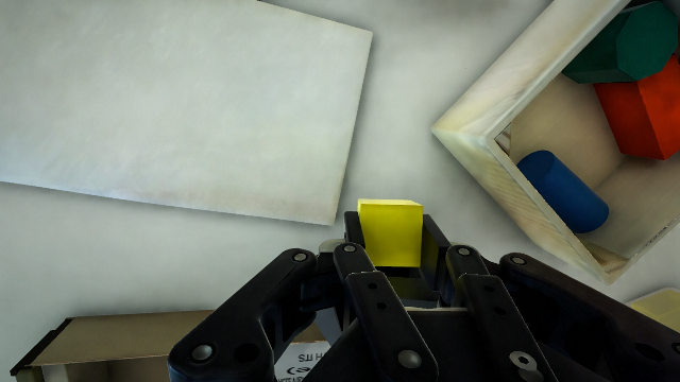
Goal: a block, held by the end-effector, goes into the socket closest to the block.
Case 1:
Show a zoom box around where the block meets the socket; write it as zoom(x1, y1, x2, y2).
zoom(280, 160, 460, 340)
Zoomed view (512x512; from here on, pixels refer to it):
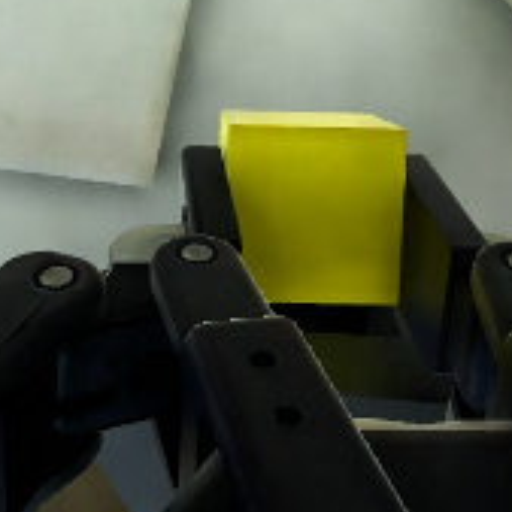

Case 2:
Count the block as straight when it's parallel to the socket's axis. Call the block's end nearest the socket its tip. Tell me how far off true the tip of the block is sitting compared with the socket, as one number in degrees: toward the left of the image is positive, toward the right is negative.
-3°

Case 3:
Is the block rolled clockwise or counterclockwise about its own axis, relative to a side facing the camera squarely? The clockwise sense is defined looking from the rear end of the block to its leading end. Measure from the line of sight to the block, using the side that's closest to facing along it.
counterclockwise

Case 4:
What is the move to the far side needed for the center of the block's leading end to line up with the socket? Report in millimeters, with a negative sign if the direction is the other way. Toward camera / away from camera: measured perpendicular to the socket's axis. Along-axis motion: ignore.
+10.7

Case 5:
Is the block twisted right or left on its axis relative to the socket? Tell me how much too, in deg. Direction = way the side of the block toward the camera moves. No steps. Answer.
2° right

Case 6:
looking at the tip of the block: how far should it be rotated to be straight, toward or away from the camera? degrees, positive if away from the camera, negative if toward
+12°

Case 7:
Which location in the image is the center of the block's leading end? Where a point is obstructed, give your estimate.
(300, 280)

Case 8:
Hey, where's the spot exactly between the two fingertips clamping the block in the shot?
(296, 196)

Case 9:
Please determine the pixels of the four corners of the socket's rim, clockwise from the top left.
(215, 245), (374, 256), (404, 339), (213, 326)

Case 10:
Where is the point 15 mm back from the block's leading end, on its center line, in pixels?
(303, 198)

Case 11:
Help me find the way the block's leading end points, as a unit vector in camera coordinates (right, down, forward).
[-0.03, 1.00, 0.06]

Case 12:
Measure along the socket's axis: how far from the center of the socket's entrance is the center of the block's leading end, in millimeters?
6.7 mm

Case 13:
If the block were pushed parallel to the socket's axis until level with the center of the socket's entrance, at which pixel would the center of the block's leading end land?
(297, 314)
